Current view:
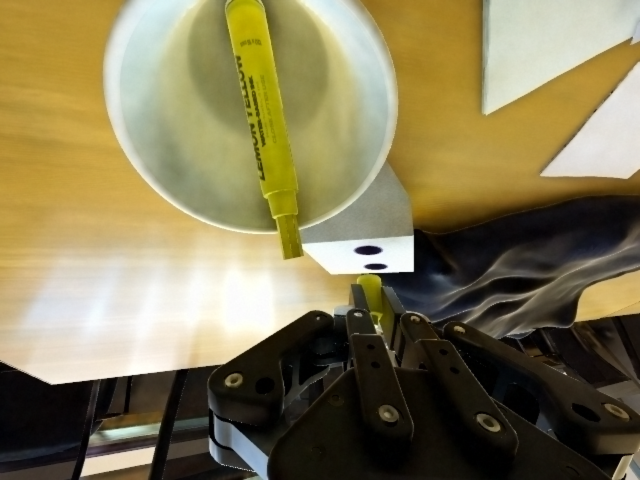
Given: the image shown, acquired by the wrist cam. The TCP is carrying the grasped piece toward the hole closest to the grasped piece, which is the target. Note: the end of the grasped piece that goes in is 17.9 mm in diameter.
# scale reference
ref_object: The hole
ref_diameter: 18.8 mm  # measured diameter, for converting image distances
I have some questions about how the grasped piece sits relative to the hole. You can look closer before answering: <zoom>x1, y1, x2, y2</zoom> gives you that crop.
<zoom>310, 230, 430, 350</zoom>
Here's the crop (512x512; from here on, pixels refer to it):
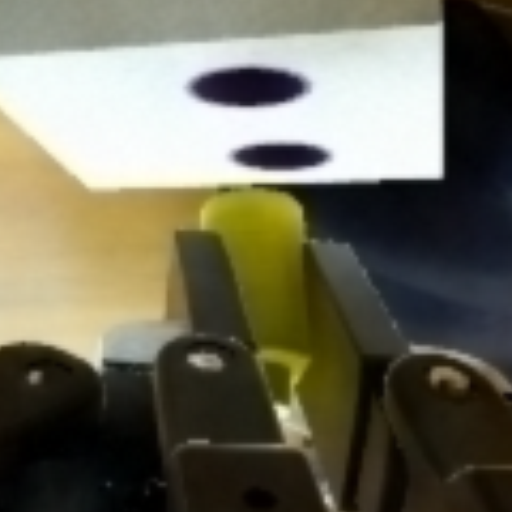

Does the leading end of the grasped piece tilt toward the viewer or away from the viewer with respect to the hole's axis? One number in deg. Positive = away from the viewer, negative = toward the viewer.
14

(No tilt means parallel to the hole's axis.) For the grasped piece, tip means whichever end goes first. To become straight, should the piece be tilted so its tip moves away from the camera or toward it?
It should be tilted so its tip moves toward the camera.

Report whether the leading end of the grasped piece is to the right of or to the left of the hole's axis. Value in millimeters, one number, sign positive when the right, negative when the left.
0.2

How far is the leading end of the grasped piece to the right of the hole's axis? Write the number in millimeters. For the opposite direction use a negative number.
0.2

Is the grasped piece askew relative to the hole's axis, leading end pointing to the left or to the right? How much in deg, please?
Left, 1°

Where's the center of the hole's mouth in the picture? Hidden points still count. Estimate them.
(248, 88)

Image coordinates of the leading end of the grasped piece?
(251, 212)

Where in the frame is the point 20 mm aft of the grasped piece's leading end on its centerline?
(255, 331)

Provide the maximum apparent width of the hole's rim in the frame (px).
113 px

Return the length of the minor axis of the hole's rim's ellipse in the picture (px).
38 px

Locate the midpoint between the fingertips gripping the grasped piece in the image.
(251, 296)

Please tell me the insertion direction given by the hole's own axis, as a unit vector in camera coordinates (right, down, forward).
[0.05, -0.93, 0.38]

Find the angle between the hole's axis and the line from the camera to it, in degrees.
70°

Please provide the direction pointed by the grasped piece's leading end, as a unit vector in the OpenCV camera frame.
[0.08, -0.80, 0.59]

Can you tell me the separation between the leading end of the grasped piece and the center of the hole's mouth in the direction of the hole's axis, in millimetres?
21.8 mm

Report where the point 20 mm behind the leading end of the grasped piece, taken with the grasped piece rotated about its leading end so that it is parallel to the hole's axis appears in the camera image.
(254, 340)

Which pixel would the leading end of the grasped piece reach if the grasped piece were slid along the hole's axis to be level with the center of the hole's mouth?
(249, 84)
